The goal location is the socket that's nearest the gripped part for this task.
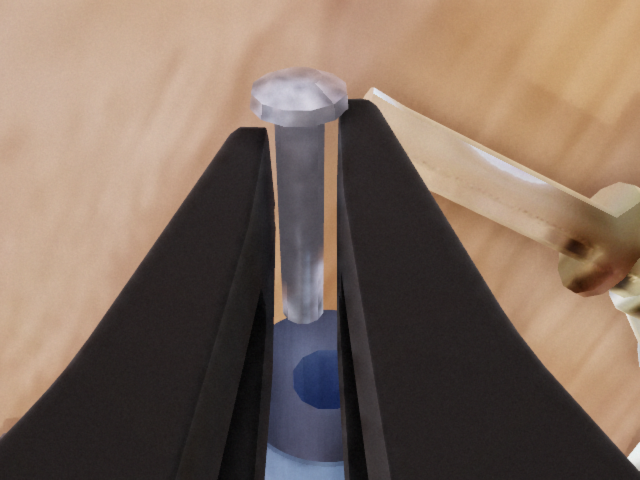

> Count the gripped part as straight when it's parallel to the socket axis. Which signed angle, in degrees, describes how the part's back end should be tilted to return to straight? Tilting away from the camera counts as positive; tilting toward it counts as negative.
-4.8°
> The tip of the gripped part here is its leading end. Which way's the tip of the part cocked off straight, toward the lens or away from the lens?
Toward
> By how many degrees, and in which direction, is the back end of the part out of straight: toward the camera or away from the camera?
4.8°, away from the camera
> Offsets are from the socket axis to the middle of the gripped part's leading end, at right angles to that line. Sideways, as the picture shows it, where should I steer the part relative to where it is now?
Further right
